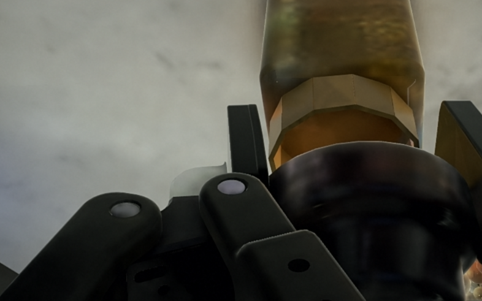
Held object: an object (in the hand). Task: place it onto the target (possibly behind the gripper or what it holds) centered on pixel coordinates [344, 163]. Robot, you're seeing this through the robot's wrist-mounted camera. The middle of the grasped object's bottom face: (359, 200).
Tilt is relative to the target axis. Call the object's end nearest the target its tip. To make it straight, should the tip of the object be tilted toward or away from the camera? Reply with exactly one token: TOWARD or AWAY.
AWAY
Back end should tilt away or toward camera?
toward
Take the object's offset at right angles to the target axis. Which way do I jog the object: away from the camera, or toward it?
away
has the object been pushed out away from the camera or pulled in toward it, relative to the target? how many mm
pulled in toward the camera, 11 mm
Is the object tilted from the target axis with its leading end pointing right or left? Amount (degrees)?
Left, 1 degree
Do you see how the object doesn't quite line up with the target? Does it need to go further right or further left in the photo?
It needs to go further left.
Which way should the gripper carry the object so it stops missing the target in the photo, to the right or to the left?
It should carry it to the left.
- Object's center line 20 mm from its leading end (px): (368, 281)
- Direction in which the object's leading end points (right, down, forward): [0.03, -0.71, 0.70]
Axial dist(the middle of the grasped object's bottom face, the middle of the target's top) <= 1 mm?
No
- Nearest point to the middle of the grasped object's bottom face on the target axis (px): (350, 235)
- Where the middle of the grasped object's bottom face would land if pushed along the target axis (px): (352, 129)
